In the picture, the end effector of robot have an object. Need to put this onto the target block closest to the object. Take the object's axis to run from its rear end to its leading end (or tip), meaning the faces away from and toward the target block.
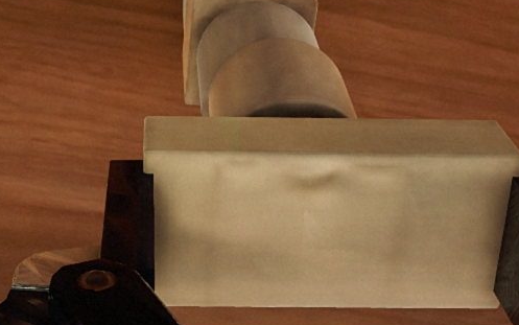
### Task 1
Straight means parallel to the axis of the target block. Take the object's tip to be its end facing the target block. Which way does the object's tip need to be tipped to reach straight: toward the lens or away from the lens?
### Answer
Toward the lens, by 4°.
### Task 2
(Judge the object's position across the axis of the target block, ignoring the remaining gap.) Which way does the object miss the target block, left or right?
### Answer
right
